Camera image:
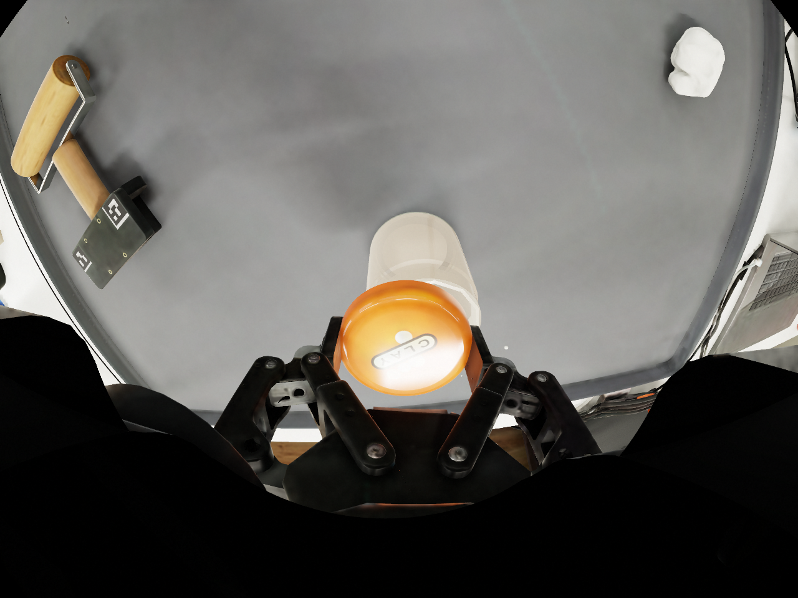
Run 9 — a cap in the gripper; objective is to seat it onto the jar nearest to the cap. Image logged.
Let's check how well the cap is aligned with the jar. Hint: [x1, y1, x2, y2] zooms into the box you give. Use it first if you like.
[260, 180, 540, 460]
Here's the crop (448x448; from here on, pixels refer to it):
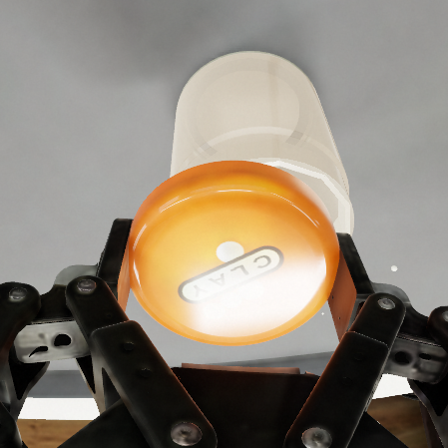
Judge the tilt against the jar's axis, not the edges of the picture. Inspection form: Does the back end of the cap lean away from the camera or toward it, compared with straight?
The back end leans 7.8° toward the camera.
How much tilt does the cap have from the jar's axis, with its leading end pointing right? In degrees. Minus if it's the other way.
0.2
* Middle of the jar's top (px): x=263, y=234
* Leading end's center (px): x=232, y=250
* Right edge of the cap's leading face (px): x=334, y=241
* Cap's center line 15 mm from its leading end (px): x=233, y=278
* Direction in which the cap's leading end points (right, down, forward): [-0.01, -0.51, 0.86]
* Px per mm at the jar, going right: 2.8
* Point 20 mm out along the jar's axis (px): x=268, y=275
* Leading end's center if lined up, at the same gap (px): x=265, y=249
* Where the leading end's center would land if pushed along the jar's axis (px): x=231, y=236
